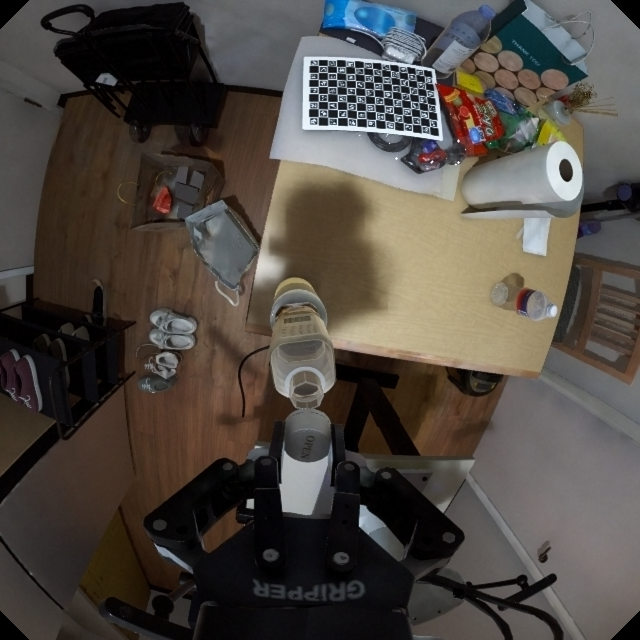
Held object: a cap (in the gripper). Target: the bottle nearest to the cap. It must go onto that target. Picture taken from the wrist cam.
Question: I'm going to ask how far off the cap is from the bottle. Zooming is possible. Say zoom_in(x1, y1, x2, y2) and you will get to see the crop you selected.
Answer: zoom_in(250, 340, 370, 460)
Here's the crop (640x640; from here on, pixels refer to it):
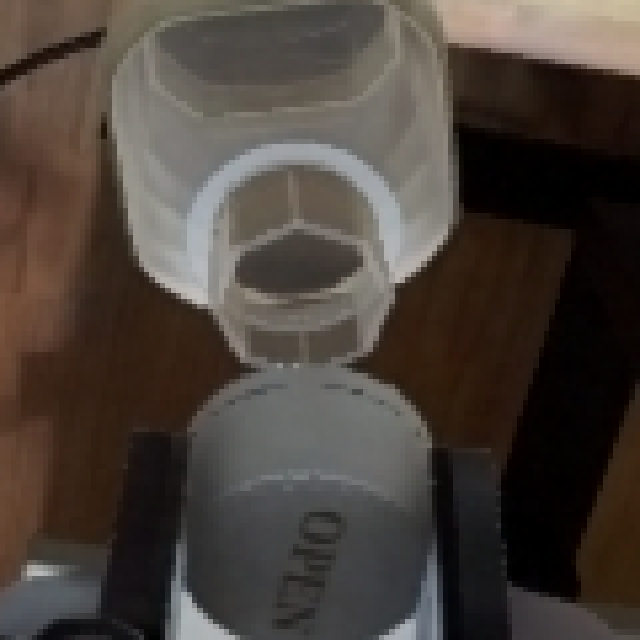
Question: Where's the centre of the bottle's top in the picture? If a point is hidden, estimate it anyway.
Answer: (301, 302)
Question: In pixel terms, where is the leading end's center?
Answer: (308, 460)
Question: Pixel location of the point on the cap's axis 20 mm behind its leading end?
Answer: (306, 568)
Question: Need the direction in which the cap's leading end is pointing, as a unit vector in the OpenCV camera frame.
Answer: [-0.02, -0.32, 0.95]
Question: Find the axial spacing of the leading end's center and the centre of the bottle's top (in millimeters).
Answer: 29.7 mm
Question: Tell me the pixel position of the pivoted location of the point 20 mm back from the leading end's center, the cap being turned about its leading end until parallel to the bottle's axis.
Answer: (318, 558)
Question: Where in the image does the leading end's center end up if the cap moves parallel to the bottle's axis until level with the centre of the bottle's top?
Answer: (295, 342)
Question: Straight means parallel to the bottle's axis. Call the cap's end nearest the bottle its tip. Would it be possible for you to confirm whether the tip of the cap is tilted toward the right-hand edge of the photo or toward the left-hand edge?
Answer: It is tilted toward the right-hand edge.
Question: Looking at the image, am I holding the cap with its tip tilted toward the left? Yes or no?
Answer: No
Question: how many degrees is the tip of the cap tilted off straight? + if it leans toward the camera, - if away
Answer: +4°
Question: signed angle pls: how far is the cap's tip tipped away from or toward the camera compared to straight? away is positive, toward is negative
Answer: -4°
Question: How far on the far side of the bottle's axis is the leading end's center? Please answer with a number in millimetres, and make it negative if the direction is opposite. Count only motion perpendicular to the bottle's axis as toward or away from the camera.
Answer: +6.4
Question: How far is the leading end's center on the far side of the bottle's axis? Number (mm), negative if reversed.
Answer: +6.4
